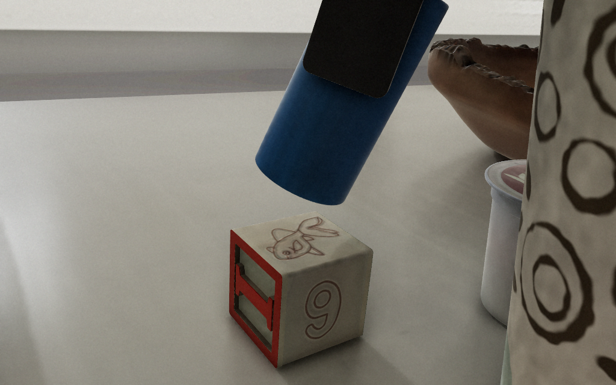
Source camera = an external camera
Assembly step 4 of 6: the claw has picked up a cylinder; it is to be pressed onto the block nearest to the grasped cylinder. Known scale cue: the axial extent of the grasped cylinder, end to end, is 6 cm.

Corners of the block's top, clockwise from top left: (229, 227), (314, 209), (374, 250), (282, 275)
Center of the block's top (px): (300, 238)

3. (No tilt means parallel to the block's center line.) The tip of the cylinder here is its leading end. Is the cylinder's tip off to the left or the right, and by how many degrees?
The left, 21.7°

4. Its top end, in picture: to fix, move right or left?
left
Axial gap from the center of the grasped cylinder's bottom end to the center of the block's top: 15 mm

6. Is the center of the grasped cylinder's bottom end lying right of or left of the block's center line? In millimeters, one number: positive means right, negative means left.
-1

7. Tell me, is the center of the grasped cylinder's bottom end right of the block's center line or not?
No
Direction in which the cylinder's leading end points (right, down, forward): [-0.43, 0.84, 0.34]
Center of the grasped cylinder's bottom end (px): (300, 178)
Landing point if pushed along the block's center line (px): (297, 223)
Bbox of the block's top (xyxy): [229, 209, 374, 275]

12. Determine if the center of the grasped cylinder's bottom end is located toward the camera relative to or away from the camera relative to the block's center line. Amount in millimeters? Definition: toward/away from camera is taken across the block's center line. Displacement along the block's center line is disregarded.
10 mm away

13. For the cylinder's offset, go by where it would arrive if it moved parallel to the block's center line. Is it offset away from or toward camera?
Away
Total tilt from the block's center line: 21.7°
